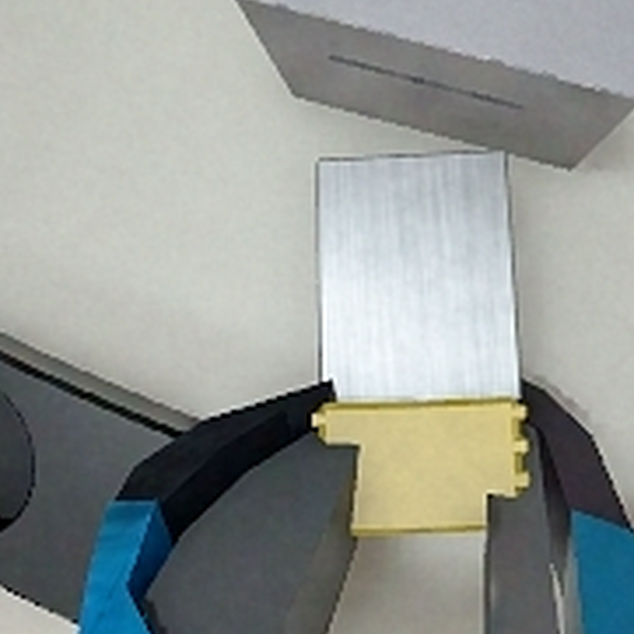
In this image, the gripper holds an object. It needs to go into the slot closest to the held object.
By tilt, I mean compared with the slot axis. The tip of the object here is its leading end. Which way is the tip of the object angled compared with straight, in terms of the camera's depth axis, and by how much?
Away from the camera, 8°
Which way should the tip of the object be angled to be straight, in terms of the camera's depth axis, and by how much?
Toward the camera, 8°
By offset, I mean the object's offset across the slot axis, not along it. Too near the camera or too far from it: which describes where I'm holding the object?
Too far from it.
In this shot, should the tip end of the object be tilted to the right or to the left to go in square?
It should be tilted to the right.
